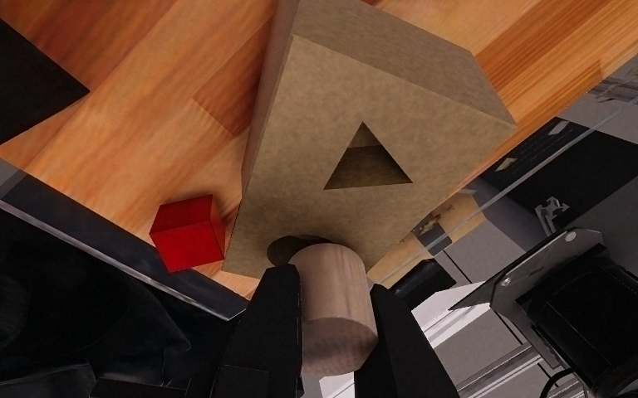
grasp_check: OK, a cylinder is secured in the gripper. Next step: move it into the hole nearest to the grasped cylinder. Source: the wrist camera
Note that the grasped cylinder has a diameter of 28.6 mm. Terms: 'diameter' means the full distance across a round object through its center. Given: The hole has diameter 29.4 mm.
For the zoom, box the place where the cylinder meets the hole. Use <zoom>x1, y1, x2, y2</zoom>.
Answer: <zoom>230, 190, 420, 380</zoom>
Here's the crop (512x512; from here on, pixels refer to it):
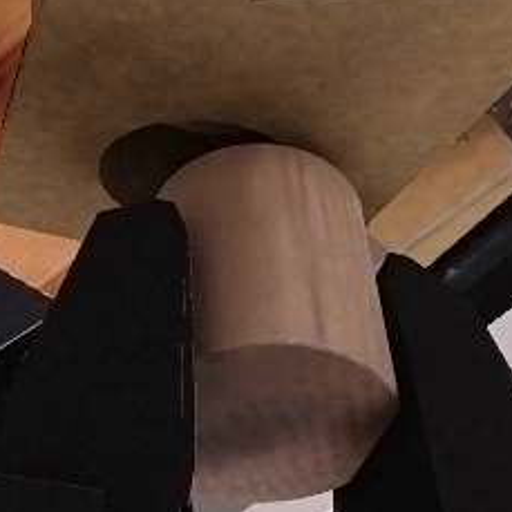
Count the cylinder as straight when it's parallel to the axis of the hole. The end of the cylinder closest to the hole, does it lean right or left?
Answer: It leans left.
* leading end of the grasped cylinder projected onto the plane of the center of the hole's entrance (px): (257, 181)
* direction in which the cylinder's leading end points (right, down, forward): [-0.02, -0.53, 0.85]
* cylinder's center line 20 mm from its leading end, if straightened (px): (250, 373)
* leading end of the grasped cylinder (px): (256, 223)
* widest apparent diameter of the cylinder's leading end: 211 px
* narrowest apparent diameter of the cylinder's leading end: 153 px
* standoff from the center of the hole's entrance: 6 mm
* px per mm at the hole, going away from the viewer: 3.7
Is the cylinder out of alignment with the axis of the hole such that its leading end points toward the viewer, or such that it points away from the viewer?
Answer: away
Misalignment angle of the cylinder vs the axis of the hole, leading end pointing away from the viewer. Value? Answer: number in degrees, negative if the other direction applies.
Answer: 16
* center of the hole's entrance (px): (202, 180)
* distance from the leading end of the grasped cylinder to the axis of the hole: 8 mm
